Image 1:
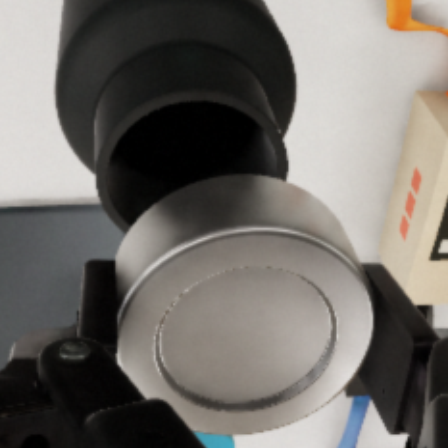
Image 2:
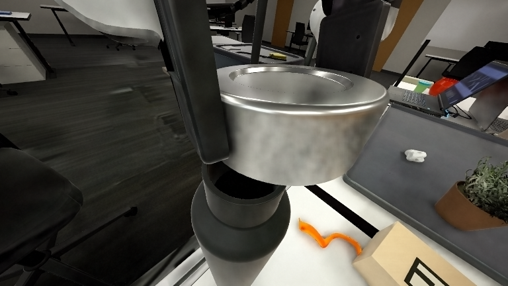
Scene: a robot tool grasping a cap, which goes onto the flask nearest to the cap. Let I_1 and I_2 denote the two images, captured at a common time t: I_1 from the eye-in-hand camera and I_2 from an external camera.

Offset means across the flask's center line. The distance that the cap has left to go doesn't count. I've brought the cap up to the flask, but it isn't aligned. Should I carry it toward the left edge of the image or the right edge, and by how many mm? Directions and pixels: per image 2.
The left edge, 13 mm
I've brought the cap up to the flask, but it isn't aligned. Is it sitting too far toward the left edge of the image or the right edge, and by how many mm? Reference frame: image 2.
The right edge, 13 mm
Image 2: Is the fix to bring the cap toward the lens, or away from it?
Away from the lens, 3 mm.
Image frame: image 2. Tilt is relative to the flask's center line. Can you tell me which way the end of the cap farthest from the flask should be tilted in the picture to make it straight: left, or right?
Right
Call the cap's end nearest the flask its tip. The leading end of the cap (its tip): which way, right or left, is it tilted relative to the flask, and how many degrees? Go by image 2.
Right, 5°
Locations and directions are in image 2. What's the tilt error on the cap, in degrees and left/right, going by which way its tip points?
5° right
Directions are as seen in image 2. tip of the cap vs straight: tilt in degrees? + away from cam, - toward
-4°
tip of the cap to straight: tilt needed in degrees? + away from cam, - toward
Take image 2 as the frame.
+4°
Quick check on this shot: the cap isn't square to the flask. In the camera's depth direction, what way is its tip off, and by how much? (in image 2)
Toward the camera, 4°
